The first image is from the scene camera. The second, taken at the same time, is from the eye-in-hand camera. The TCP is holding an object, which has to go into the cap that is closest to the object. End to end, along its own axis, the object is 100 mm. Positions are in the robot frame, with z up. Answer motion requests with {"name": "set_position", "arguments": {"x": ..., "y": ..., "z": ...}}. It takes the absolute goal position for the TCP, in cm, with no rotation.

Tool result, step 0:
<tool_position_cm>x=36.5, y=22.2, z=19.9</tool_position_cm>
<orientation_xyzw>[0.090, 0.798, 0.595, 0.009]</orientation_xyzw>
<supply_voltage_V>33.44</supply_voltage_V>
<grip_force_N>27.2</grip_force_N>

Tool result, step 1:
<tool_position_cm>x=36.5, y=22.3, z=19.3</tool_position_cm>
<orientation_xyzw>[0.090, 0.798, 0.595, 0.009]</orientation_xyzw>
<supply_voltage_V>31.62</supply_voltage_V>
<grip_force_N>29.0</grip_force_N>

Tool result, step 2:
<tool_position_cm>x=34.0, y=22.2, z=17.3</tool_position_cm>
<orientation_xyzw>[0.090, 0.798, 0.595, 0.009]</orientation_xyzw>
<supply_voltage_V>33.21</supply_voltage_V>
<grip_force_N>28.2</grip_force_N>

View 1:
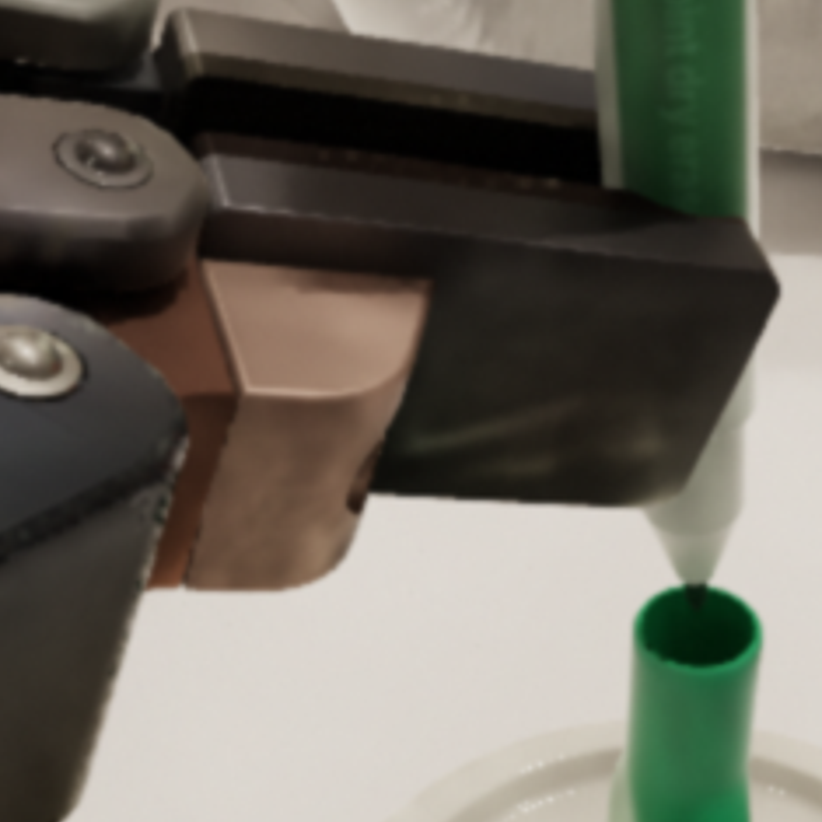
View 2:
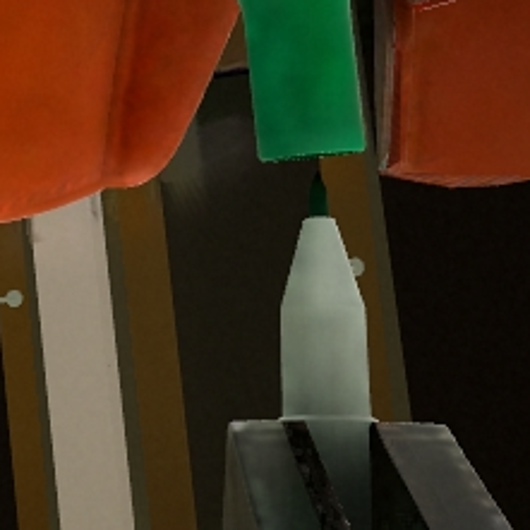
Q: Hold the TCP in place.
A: {"name": "set_position", "arguments": {"x": 34.0, "y": 22.2, "z": 17.3}}
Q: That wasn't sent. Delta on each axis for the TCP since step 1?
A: x=-2.5, y=-0.1, z=-2.0
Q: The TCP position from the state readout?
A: x=34.0, y=22.2, z=17.3
